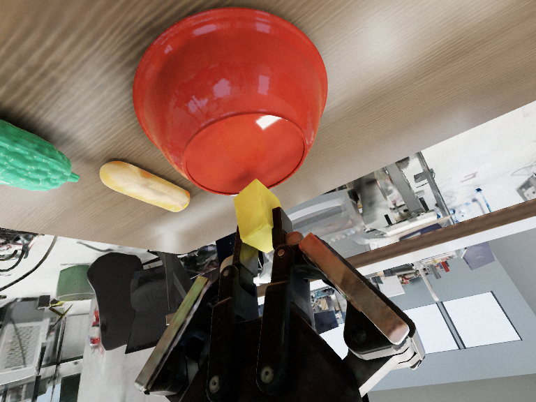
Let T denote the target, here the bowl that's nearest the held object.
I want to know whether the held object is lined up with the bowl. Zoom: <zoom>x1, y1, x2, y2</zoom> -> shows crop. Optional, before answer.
<zoom>120, 80, 320, 280</zoom>
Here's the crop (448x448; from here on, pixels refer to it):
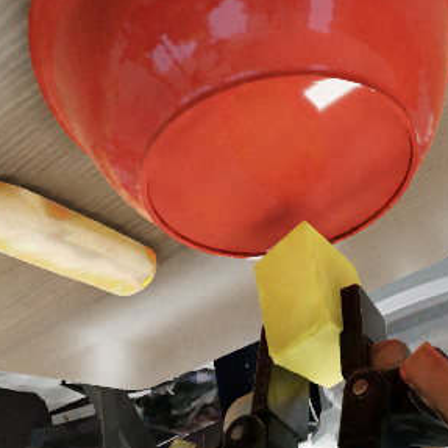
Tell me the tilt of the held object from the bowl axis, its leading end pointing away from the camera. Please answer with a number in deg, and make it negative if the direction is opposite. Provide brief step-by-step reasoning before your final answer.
If it were straight, the held object would be seen about 62° from end-on
It's seen about 58° from end-on
Its back end leans 62 - 58 = 4° closer to the camera, so its leading end points farther from the camera
=> 4
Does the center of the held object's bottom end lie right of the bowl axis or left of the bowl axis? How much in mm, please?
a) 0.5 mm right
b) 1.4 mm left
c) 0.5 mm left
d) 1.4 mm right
d
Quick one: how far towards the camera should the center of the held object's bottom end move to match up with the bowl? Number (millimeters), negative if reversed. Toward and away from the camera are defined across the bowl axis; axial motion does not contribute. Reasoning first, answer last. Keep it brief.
Leading end at (306, 265), bowl at (284, 183)
Gap along the axis ≈ 21.9 mm
Pushed straight on, it lands at (295, 216)
Its miss has a component of 34.0 px farther from the camera
Scale that way ≈ 1.61 px/mm
Offset = 34.0 / 1.61 = 21.1 mm
=> 21.1
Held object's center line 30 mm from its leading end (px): (323, 339)
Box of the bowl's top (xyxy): [148, 79, 411, 253]
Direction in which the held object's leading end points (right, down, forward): [-0.22, -0.83, 0.51]
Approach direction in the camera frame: [-0.21, -0.87, 0.45]
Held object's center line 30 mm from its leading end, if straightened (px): (323, 342)
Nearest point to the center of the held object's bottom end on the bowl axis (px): (296, 236)
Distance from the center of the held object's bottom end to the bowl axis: 21.2 mm
